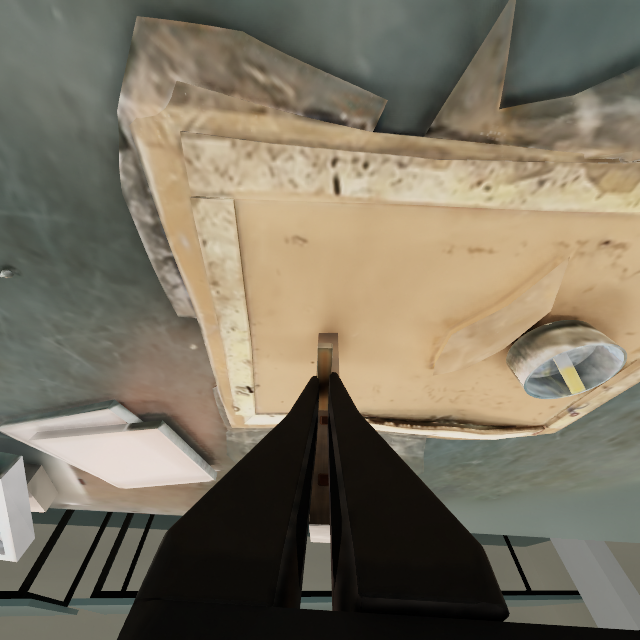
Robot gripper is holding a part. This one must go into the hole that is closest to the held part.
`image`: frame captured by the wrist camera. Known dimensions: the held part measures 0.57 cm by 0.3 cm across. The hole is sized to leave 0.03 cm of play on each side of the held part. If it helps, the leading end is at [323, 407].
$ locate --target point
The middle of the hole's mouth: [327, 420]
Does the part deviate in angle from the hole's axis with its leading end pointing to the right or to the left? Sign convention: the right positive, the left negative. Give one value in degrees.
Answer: -1
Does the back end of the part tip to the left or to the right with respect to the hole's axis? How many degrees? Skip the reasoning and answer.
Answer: 1 deg right
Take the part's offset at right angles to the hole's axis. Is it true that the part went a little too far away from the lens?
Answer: Yes
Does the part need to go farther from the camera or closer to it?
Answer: Closer to the camera, by 4.7 mm.
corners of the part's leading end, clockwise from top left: [317, 405], [329, 405], [329, 411], [317, 410]
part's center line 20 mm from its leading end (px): [324, 383]
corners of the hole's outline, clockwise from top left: [321, 416], [334, 416], [334, 424], [321, 423]
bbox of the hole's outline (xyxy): [321, 416, 334, 424]
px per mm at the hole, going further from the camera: 2.0
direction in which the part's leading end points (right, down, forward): [-0.01, 0.75, 0.66]
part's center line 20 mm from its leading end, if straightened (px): [323, 382]
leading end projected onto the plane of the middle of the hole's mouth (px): [323, 411]
